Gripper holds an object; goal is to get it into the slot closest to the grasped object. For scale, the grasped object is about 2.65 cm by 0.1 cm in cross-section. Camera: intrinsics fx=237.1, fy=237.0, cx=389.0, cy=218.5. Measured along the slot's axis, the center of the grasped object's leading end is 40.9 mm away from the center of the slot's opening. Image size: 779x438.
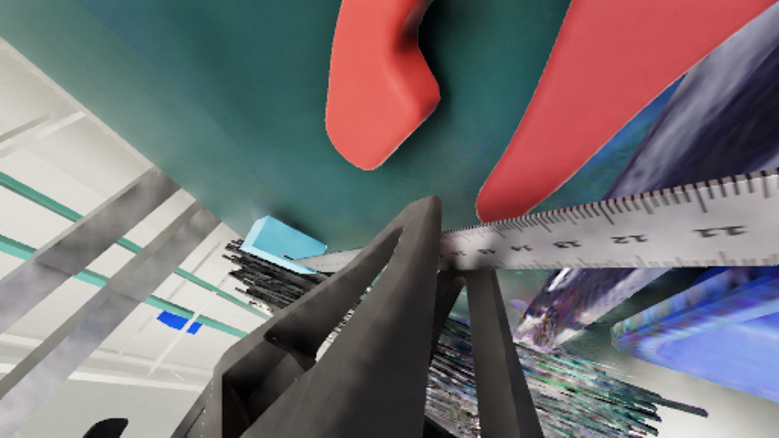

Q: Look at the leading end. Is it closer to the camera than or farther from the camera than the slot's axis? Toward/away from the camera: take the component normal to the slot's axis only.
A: Closer
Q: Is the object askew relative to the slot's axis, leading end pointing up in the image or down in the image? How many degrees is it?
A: Down, 1°
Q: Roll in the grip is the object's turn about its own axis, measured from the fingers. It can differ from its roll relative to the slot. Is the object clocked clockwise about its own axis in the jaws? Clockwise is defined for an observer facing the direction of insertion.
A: No
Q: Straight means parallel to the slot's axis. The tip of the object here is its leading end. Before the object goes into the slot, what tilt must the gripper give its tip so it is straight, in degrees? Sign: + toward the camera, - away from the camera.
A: +10°
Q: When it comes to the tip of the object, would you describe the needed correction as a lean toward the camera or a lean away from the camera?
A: Toward
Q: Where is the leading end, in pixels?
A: [306, 266]
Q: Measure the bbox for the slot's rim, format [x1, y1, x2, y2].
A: [283, 255, 307, 266]
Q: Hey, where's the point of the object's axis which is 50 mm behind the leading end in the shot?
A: [326, 264]
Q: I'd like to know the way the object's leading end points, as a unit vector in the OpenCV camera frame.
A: [-0.57, 0.18, 0.80]
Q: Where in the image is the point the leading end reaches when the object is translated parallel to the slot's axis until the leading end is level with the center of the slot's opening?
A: [288, 266]
